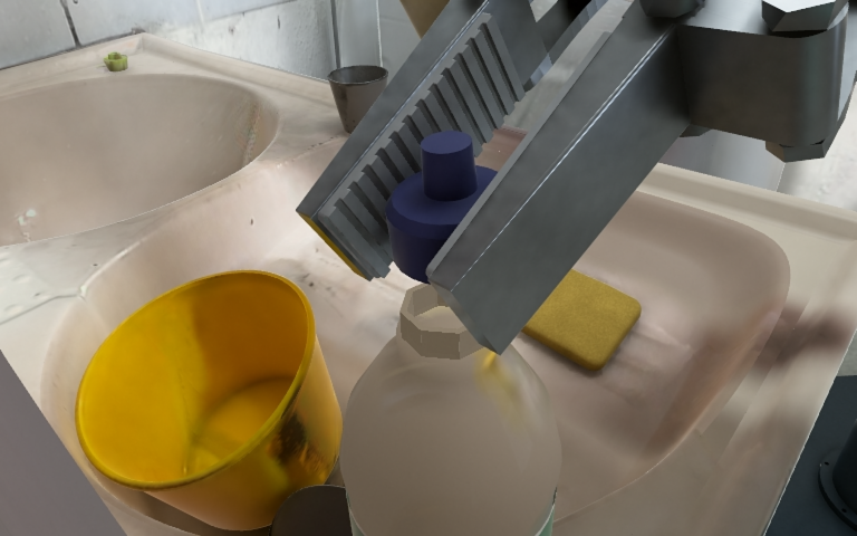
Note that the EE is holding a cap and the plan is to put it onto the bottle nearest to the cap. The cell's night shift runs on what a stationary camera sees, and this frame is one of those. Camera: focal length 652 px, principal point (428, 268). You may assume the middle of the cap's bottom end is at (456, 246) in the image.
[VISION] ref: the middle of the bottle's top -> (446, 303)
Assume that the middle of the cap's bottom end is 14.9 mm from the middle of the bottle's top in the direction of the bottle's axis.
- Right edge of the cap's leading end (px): (521, 241)
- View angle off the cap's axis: 55.9°
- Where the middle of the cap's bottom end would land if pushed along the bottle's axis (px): (457, 307)
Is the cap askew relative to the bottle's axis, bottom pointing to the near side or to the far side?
Far side
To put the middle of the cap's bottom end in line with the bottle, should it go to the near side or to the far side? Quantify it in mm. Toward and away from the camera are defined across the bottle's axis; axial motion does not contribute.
1 mm to the far side
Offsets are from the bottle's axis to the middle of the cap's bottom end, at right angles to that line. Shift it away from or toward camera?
Away
